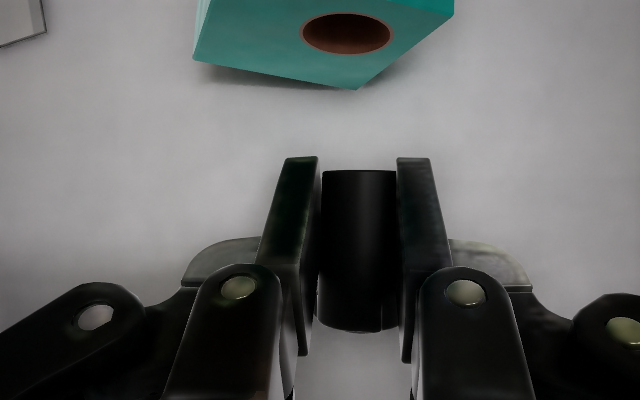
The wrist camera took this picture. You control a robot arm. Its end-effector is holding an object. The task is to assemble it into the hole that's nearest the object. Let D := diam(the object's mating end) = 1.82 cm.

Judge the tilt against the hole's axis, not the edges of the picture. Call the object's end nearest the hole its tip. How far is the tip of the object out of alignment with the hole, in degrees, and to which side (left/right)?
3 degrees, left
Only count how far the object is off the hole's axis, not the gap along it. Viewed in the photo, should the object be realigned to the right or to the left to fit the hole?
Left
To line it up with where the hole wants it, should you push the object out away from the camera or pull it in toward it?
Pull in
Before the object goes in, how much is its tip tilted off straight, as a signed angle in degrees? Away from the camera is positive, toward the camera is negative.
-10°
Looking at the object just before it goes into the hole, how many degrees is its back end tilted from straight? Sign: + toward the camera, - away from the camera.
-10°
